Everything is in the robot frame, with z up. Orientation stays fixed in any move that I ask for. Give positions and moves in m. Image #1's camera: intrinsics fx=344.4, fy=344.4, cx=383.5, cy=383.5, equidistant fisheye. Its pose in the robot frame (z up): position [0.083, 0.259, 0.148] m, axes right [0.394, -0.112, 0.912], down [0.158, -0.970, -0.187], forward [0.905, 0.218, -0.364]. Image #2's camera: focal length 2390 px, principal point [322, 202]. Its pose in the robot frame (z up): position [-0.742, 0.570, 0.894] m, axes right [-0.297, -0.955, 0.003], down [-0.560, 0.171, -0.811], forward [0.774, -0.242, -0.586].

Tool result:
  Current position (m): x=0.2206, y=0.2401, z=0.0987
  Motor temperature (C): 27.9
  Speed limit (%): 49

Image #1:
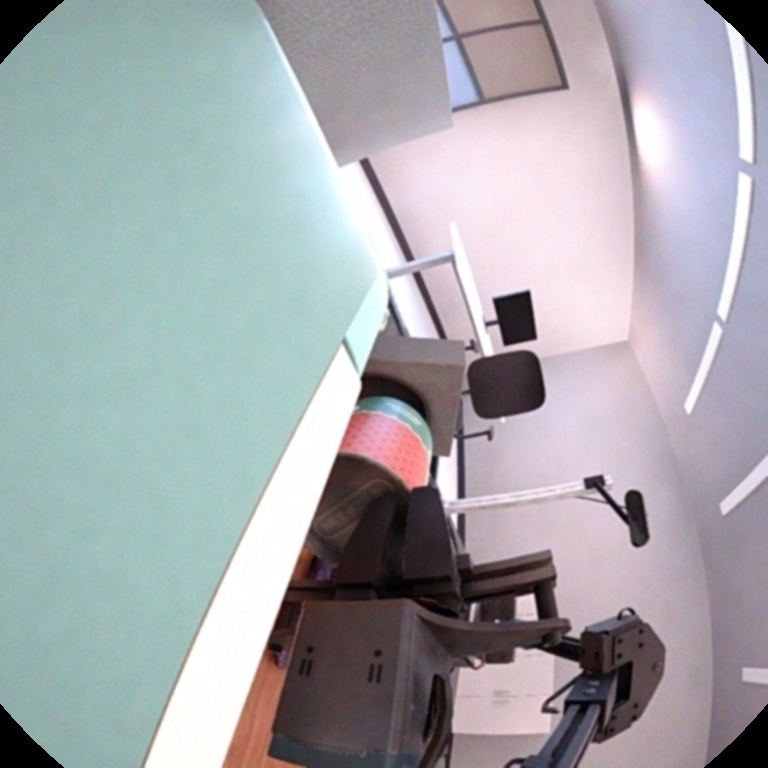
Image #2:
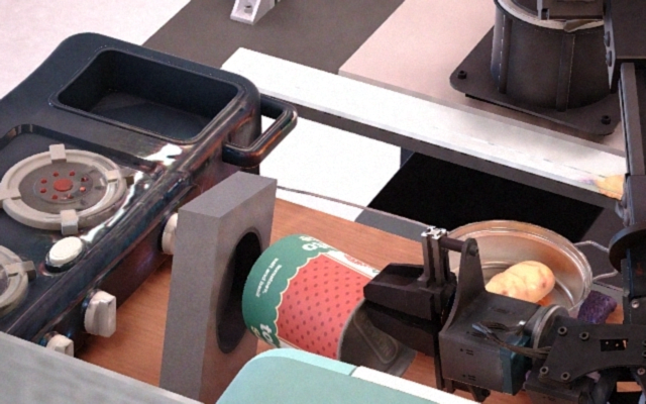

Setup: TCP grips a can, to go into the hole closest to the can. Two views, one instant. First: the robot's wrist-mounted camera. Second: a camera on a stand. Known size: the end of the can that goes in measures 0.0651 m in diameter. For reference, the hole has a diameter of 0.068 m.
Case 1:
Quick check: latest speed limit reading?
49%
